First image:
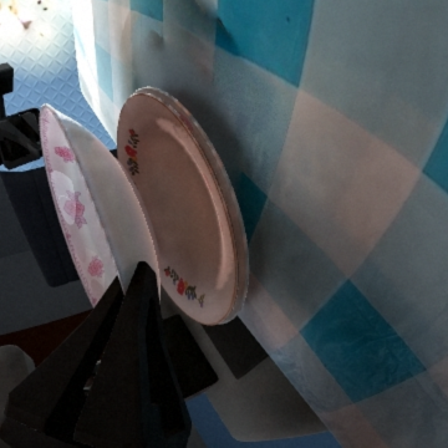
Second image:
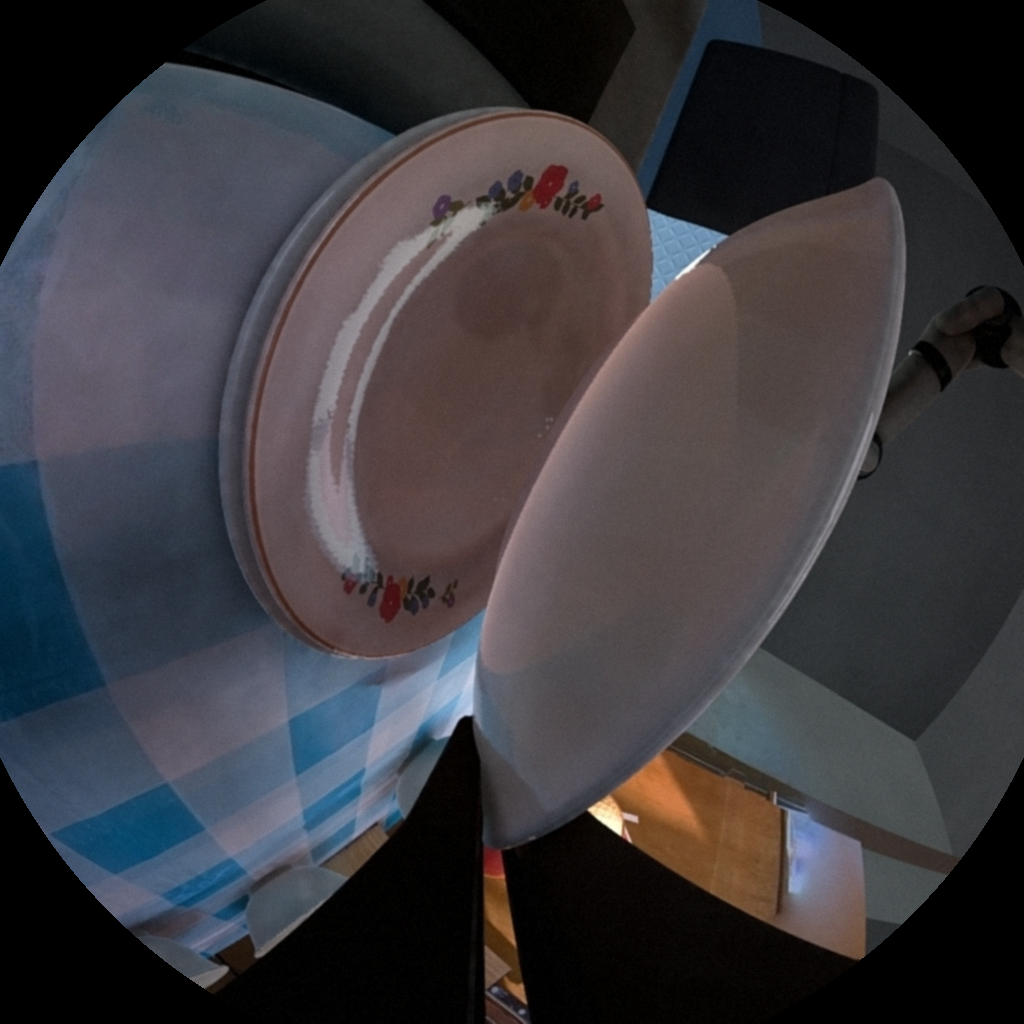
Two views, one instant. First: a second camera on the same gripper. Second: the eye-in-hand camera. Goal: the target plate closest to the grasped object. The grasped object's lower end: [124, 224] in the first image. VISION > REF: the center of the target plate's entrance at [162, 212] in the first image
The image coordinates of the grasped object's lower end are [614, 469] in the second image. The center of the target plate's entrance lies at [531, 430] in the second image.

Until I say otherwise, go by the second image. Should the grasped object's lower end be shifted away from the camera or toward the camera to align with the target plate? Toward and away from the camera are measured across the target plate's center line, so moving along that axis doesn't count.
Toward

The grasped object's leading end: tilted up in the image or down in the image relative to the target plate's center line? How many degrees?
3° up

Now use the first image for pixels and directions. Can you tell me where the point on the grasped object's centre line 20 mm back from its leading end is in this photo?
[97, 233]

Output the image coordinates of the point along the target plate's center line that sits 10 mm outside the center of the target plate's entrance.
[149, 216]

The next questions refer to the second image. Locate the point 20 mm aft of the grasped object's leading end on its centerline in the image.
[674, 505]

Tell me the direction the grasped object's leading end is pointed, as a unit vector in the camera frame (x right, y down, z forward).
[-0.75, -0.52, 0.40]

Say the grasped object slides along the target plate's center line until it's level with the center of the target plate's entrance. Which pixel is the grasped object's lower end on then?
[533, 429]

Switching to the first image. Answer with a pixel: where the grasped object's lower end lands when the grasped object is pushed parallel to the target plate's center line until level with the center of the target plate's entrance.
[161, 211]
